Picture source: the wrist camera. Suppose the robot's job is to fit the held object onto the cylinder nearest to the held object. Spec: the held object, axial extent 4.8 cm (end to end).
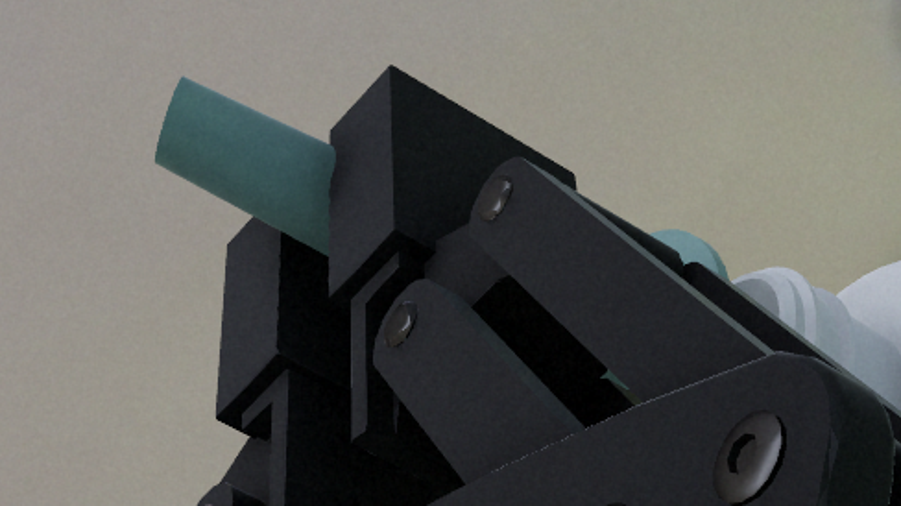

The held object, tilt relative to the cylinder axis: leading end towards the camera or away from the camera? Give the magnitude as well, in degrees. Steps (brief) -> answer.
If it were straight, the held object would be seen about 69° from end-on
It's seen about 56° from end-on
Its tail end leans 69 - 56 = 13° towards the camera, so its leading end points away from the camera
Final answer: away, 13 degrees
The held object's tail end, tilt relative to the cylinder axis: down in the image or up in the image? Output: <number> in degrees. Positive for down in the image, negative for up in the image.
4
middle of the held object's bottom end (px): [641, 355]
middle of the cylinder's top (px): [699, 390]
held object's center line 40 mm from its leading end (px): [241, 155]
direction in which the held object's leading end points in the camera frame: [0.78, 0.45, 0.43]
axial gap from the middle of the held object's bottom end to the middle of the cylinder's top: 5.9 mm
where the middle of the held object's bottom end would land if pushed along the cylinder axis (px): [699, 390]
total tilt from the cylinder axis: 14 degrees
